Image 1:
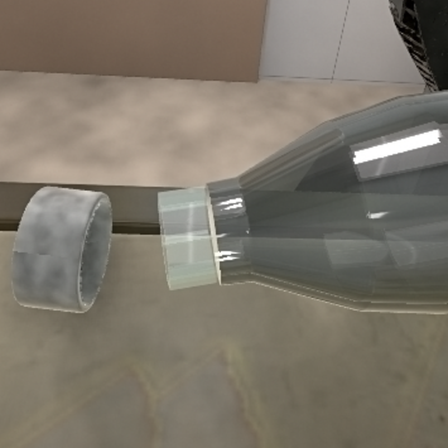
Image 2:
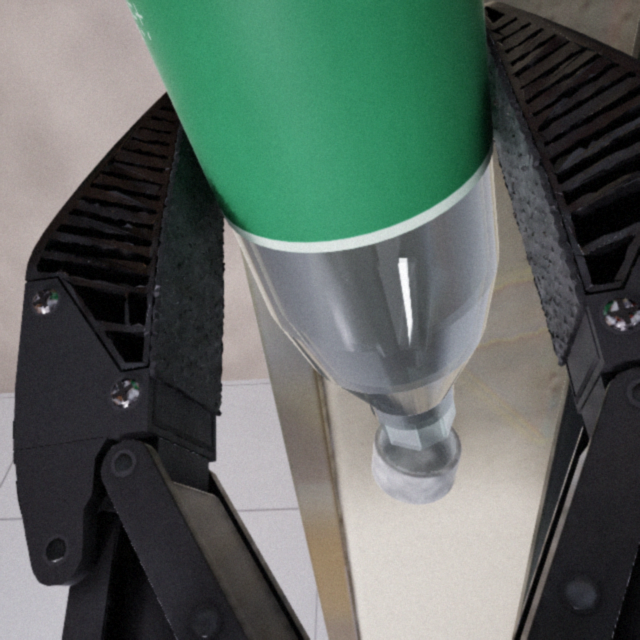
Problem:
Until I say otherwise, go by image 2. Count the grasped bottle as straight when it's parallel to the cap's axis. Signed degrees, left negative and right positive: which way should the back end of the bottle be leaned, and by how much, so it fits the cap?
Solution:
+13°

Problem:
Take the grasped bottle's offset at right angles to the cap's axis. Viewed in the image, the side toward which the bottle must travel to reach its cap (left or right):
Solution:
Right

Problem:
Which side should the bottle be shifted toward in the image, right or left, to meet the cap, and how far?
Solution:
Right, 1.5 mm

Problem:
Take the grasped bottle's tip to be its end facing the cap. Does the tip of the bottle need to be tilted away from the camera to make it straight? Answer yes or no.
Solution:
no

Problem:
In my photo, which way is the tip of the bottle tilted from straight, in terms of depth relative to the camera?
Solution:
Away from the camera

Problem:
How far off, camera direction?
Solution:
4.4 mm too close to the camera.

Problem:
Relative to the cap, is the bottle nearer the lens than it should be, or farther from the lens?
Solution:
Nearer

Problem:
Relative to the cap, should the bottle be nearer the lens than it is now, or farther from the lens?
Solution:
Farther
